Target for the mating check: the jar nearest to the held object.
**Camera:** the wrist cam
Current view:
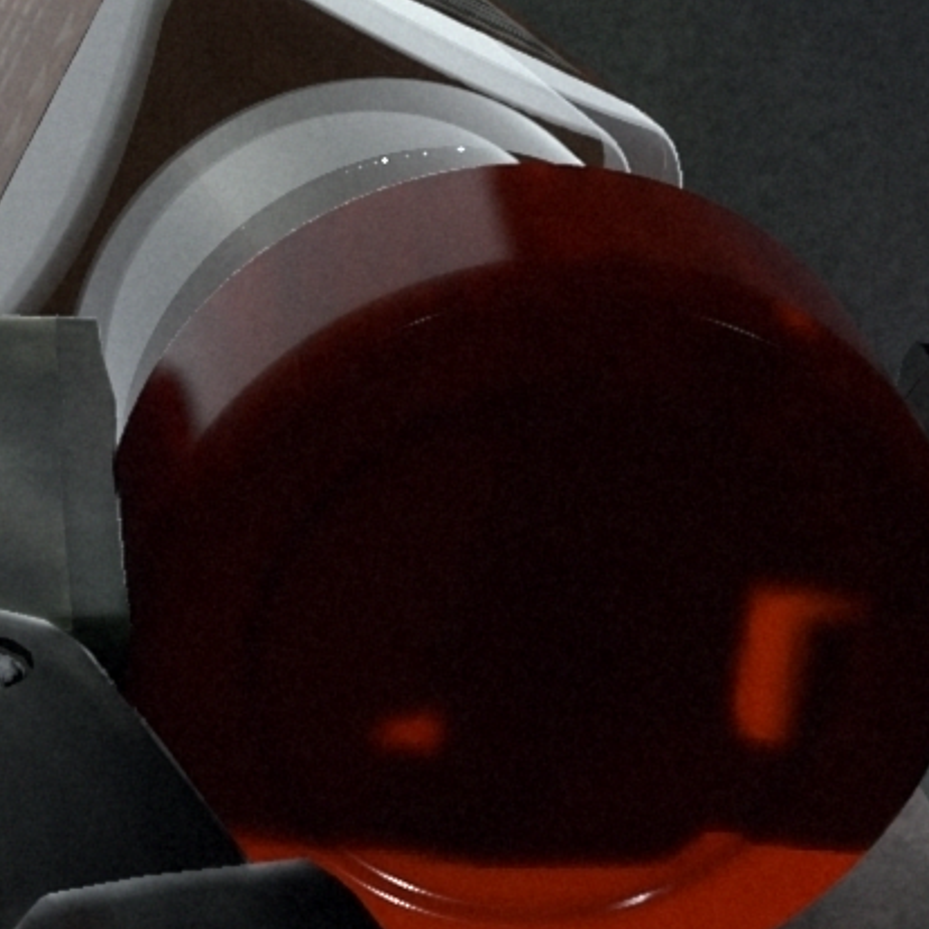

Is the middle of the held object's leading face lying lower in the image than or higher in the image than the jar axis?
Higher

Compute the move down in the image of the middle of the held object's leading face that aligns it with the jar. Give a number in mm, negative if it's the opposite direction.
+1.7

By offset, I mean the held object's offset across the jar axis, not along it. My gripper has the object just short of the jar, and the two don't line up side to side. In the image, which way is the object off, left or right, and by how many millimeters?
Left, 0.8 mm

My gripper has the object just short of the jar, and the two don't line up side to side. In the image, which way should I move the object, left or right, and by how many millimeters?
Right, 0.8 mm

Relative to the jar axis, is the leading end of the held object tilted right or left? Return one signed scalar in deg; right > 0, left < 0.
+8

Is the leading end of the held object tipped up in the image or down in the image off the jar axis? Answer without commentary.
Up

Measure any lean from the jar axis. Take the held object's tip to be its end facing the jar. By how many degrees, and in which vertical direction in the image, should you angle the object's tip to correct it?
4° down

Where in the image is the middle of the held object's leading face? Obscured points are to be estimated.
x=500, y=532

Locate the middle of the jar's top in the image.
x=426, y=450

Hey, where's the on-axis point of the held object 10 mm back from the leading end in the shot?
x=534, y=623

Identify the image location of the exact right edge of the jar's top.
x=729, y=432

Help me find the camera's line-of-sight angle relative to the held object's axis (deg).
30°

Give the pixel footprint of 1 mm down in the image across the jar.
15.3

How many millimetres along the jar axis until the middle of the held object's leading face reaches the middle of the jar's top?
15.7 mm

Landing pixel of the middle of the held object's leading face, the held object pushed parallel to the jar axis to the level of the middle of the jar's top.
x=415, y=424

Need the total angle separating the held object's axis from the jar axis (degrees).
9°
